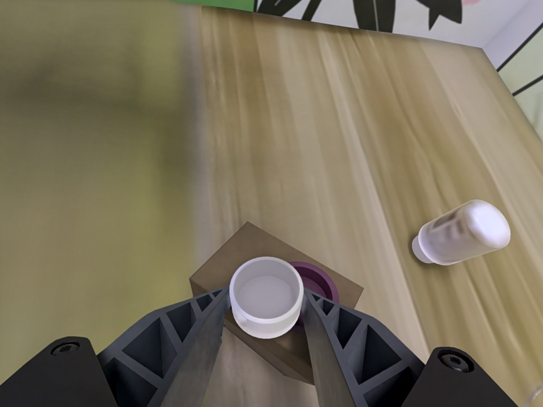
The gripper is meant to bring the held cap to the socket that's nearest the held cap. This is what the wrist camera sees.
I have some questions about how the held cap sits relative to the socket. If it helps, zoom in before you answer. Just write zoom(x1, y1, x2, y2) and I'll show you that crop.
zoom(130, 117, 420, 407)
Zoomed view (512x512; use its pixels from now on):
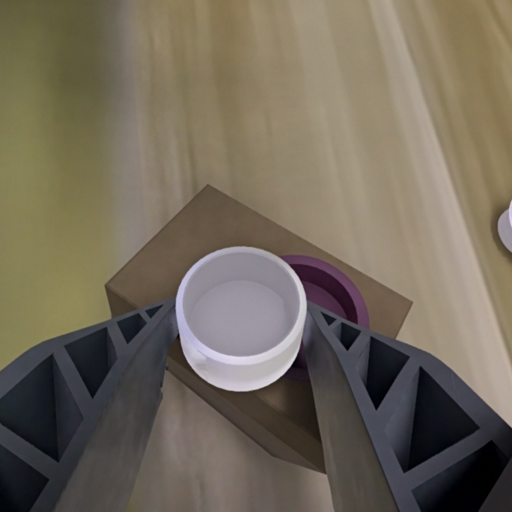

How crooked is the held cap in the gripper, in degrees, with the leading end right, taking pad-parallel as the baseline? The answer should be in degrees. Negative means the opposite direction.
0

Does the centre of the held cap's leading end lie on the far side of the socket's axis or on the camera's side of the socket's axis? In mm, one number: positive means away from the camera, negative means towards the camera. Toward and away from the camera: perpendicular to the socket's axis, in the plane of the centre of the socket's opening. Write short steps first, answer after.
Leading end at [240, 330], socket at [301, 312]
Gap along the axis ≈ 12.1 mm
Pushed straight in, it lands at [237, 353]
Its miss has a component of 56.5 px towards the camera
Scale that way ≈ 3.7 px/mm
Offset = 56.5 / 3.7 = 15.3 mm
Final answer: -15.3
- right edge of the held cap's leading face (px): [300, 345]
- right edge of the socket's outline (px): [357, 327]
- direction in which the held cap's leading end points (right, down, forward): [-0.02, 0.72, 0.70]
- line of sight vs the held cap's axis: 26 degrees
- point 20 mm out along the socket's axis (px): [314, 271]
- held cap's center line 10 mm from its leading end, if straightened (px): [243, 309]
